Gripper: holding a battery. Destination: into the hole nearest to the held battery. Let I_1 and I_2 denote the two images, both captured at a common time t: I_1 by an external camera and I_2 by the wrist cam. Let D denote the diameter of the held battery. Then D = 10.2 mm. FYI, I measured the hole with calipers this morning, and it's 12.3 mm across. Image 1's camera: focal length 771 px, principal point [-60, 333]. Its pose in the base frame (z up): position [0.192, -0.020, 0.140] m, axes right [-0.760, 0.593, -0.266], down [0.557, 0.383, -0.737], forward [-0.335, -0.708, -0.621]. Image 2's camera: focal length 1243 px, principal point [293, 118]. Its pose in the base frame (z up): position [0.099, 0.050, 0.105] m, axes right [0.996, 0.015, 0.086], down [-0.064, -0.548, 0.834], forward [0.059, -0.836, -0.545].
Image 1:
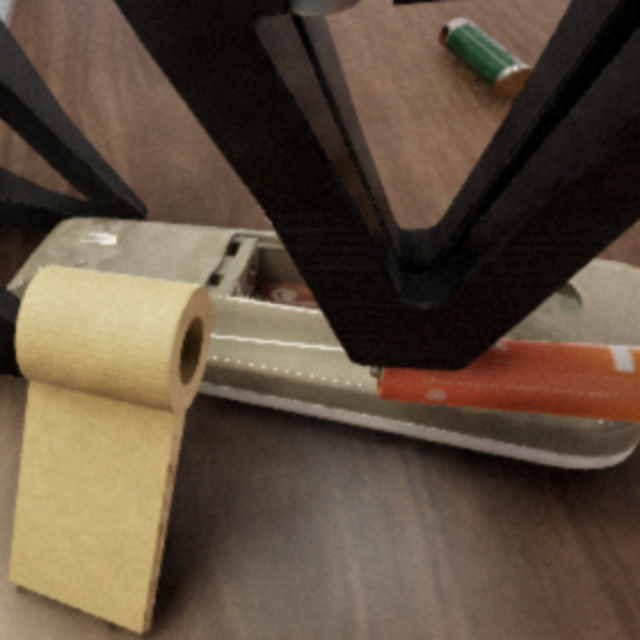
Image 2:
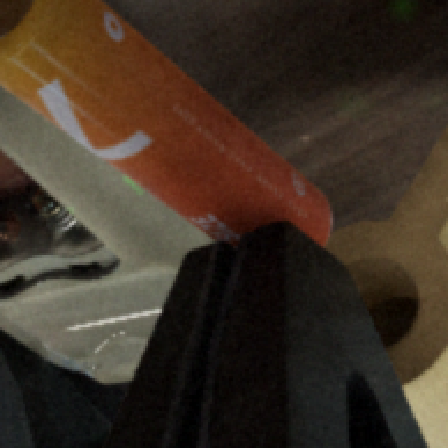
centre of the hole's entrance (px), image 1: [191, 350]
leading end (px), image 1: [370, 364]
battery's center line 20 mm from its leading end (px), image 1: [532, 376]
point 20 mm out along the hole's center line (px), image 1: [316, 373]
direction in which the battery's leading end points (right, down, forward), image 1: [-0.91, -0.07, 0.40]
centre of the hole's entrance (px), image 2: [369, 304]
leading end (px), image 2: [296, 237]
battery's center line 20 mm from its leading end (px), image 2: [183, 147]
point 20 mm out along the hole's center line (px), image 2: [317, 234]
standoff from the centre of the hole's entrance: 27.4 mm
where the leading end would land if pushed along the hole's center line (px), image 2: [371, 333]
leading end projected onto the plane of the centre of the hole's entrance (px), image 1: [190, 334]
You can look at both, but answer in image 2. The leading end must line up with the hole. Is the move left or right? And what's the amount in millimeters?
0.1 mm left
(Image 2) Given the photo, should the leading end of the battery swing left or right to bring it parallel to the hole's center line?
left
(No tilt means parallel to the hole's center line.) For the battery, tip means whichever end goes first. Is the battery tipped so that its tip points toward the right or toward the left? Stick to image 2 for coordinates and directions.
Its tip points toward the right.
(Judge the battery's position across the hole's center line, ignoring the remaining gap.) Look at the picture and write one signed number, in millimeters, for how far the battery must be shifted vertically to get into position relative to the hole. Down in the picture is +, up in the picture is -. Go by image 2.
-3.7 mm
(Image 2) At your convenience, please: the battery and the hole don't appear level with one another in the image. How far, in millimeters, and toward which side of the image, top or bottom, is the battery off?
Toward the bottom, 3.7 mm
